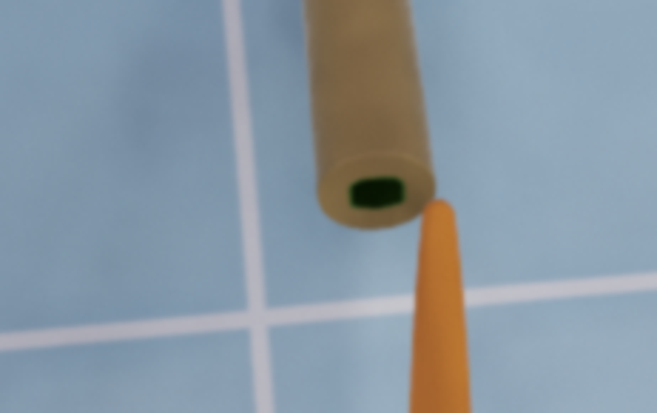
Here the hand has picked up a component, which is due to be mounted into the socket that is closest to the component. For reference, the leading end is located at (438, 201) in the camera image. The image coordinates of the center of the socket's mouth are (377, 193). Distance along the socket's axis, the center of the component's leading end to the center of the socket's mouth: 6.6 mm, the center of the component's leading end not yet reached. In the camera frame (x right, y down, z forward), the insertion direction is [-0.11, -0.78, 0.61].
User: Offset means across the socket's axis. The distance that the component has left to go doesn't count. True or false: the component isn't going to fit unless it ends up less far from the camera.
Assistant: False

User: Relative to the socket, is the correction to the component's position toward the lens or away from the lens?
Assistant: Away from the lens

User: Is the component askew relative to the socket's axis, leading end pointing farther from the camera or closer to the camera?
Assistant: closer

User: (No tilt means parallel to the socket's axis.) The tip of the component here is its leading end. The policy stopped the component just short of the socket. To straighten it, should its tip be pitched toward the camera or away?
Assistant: Its tip should be pitched away from the camera.

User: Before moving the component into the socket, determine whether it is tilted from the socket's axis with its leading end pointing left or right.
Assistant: right

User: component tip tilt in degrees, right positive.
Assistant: 6
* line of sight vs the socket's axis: 52°
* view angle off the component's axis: 55°
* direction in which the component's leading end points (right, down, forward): [-0.01, -0.83, 0.56]
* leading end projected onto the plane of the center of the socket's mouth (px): (433, 162)
